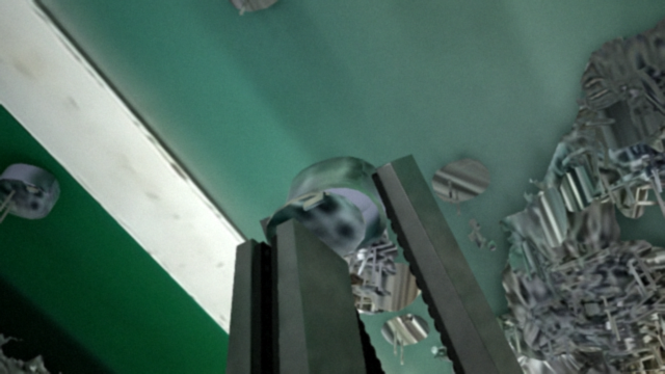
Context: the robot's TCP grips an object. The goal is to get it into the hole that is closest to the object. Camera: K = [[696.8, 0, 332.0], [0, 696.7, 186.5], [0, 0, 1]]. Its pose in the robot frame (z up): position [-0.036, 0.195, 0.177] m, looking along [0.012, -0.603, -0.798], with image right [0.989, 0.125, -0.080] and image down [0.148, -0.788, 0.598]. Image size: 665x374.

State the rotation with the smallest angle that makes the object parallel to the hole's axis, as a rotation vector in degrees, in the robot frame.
[0, -1, 0]
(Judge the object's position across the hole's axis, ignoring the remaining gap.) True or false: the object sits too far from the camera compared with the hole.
False
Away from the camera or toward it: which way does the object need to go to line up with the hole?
away
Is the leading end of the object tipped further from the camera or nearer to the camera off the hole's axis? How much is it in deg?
0°
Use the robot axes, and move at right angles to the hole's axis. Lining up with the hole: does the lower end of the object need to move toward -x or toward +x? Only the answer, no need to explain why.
+x
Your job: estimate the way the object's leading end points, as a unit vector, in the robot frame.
[-0.02, 0.01, -1.00]
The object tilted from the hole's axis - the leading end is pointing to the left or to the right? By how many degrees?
1° left
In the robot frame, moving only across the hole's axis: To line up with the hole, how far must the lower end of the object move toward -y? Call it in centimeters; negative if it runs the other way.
+0.8
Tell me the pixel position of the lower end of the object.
(316, 228)
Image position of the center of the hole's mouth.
(334, 221)
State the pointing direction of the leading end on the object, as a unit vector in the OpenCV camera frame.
[0.07, -0.60, 0.79]
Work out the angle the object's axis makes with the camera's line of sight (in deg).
41
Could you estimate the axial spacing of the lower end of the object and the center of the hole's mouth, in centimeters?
1.3
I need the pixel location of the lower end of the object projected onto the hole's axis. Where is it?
(330, 254)
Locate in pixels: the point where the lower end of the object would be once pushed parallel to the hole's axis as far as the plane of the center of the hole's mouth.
(320, 196)
